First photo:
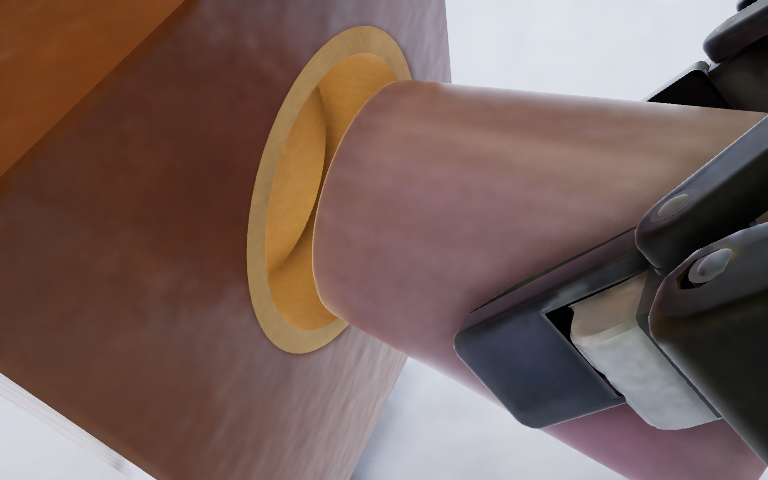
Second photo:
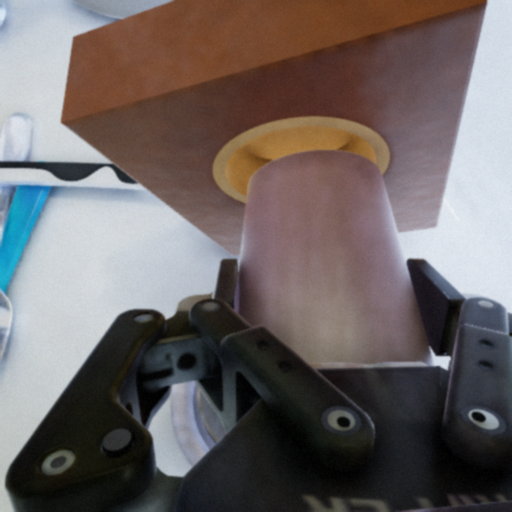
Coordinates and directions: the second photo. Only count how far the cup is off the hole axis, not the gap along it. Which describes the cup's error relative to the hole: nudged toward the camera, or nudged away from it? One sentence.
It's nudged away from the camera.
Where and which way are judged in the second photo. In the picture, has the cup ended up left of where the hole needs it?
No
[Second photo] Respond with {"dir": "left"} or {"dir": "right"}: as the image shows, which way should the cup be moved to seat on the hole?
{"dir": "left"}
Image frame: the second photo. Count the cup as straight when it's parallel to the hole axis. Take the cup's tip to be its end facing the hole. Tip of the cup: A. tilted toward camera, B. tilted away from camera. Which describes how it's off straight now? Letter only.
A
